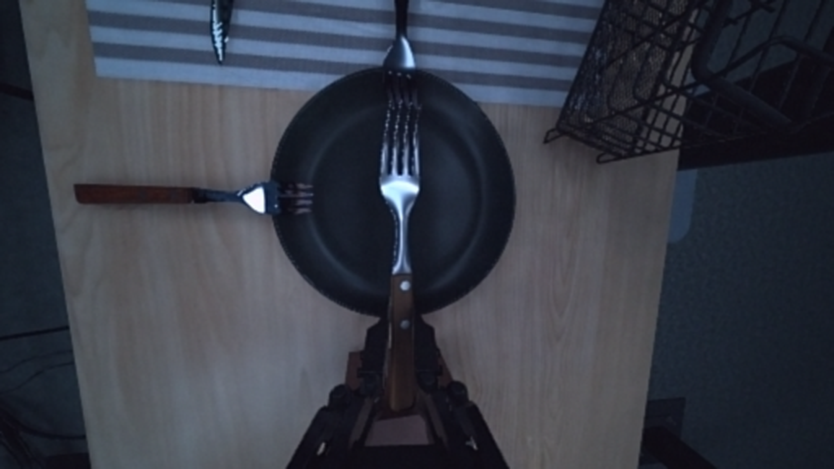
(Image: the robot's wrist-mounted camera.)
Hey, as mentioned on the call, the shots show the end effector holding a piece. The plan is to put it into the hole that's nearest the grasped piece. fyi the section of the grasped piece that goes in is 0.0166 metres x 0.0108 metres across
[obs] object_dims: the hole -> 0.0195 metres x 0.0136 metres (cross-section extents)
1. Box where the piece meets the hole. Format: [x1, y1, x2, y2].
[320, 290, 490, 460]
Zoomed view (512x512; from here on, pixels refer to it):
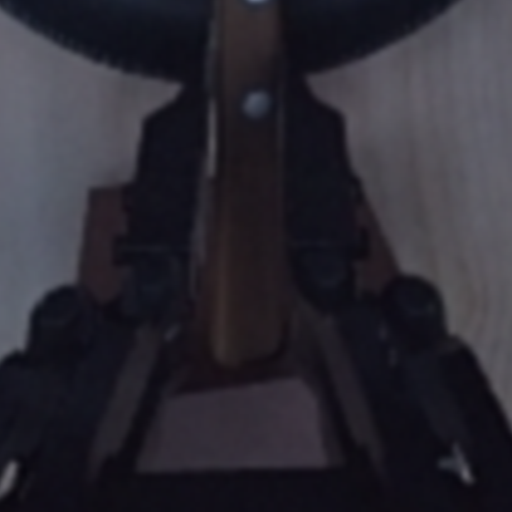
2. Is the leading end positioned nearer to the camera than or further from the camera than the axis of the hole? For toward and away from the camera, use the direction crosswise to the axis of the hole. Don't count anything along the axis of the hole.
Nearer
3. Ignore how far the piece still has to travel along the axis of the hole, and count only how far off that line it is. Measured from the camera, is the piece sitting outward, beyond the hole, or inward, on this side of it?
Inward
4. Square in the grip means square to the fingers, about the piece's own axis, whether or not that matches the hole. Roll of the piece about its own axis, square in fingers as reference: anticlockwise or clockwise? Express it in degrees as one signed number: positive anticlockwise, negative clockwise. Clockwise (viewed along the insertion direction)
13.8
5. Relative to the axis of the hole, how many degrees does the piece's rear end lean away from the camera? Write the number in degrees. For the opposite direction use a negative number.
-0.5
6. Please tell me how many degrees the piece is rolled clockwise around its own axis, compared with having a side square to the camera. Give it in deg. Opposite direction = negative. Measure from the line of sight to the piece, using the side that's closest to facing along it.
-12.8
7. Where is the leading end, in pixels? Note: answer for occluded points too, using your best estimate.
[244, 345]
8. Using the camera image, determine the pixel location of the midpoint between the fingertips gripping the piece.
[247, 22]
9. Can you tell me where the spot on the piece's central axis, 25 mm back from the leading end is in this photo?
[245, 249]
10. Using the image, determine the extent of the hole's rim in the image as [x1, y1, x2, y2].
[211, 315, 291, 366]
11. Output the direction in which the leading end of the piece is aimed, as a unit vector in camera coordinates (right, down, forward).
[-0.01, 0.99, 0.12]
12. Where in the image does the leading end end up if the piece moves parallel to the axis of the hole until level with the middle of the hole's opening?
[244, 349]
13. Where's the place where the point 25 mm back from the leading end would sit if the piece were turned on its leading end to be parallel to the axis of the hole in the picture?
[245, 249]
